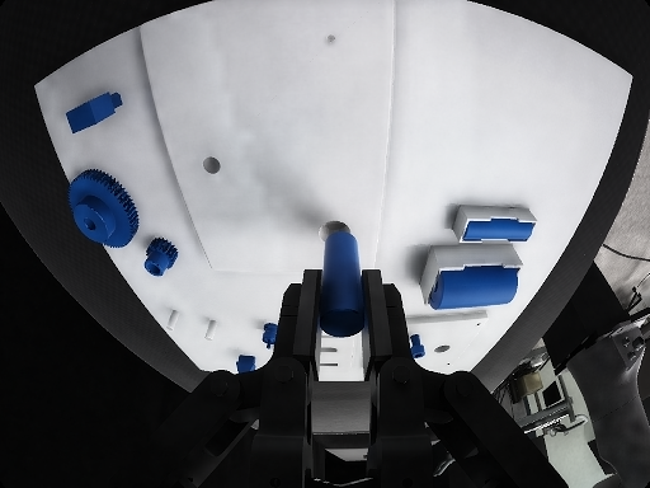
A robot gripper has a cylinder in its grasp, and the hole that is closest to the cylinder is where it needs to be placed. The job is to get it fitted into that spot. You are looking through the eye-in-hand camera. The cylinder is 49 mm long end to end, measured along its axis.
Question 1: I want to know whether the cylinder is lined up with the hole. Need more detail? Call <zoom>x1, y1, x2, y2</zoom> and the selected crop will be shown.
<zoom>260, 170, 460, 370</zoom>
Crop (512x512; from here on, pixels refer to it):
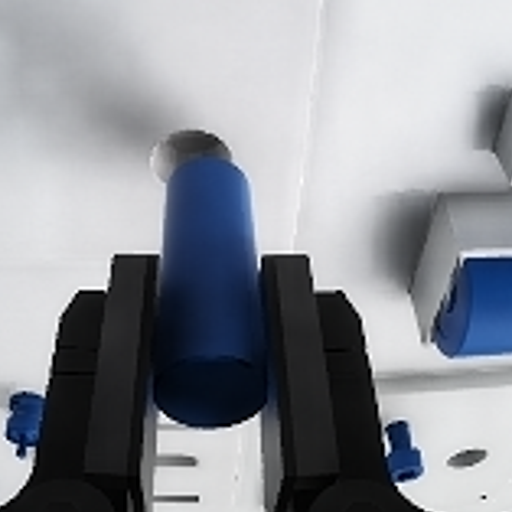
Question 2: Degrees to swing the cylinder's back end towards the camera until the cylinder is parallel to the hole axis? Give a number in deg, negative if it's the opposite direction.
-8.0
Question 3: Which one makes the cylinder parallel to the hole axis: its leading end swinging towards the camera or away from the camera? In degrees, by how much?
towards, 8.0°
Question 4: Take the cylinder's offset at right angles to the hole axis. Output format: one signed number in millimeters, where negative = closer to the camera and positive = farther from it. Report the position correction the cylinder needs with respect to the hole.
5
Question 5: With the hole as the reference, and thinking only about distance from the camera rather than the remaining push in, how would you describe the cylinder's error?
Closer to the camera than the target
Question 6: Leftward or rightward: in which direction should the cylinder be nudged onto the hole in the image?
Leftward
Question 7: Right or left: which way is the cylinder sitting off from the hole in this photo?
right
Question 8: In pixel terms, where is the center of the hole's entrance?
(191, 162)
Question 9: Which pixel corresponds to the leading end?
(207, 192)
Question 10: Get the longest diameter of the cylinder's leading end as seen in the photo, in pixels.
85 px
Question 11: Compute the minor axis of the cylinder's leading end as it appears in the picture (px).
70 px
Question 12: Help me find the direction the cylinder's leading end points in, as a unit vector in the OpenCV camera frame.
[0.04, -0.56, 0.83]
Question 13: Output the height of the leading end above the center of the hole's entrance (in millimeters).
15 mm
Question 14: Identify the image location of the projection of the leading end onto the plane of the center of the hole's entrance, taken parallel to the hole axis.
(206, 144)
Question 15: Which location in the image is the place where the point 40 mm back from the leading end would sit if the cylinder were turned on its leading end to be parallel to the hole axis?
(210, 371)
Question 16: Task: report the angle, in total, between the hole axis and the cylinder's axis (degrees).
8.0°
